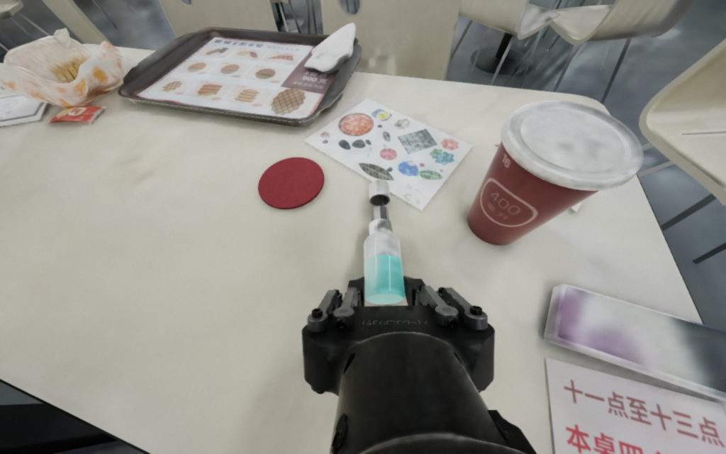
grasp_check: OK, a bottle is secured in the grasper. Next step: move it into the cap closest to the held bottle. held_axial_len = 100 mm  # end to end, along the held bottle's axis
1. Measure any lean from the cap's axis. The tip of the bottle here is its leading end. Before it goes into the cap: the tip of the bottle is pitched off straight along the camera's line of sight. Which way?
Away from the lens
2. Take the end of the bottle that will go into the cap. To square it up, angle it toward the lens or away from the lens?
Toward the lens
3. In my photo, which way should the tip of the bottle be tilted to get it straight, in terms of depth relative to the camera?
Toward the camera
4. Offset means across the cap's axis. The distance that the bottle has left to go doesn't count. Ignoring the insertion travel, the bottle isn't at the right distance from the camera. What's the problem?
It's too close to the camera.
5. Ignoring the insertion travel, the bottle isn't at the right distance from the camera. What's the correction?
Move it farther from the camera.
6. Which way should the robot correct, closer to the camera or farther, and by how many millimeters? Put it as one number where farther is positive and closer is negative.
+6.7 mm
